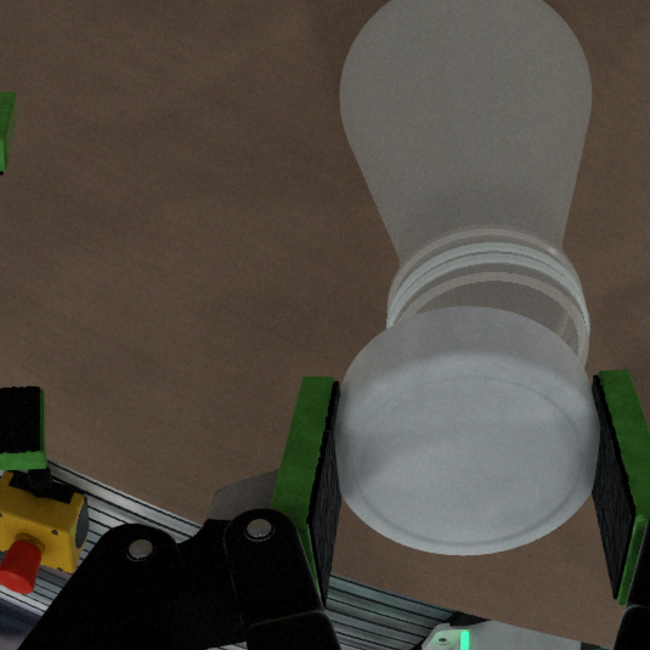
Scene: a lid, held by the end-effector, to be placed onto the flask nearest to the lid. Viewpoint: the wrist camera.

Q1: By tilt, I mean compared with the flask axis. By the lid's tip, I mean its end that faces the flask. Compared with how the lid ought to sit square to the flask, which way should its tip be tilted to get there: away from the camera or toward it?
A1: Toward it
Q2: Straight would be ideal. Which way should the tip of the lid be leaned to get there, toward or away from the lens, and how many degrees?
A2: Toward the lens, 6°
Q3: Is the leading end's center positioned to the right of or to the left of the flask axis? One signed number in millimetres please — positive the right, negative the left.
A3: -6.4
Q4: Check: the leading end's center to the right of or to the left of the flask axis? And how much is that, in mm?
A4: Left, 6.4 mm
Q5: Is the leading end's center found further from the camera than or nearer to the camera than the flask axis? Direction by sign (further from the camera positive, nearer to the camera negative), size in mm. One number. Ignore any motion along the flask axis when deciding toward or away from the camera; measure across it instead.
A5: 3.2
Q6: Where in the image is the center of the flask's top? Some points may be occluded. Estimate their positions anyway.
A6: (491, 355)
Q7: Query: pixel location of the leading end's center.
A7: (465, 411)
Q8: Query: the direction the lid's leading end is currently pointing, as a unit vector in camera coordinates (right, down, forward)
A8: [0.01, -0.38, 0.92]
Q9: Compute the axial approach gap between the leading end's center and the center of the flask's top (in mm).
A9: 14.5 mm
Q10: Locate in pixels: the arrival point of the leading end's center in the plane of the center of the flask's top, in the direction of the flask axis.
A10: (463, 367)
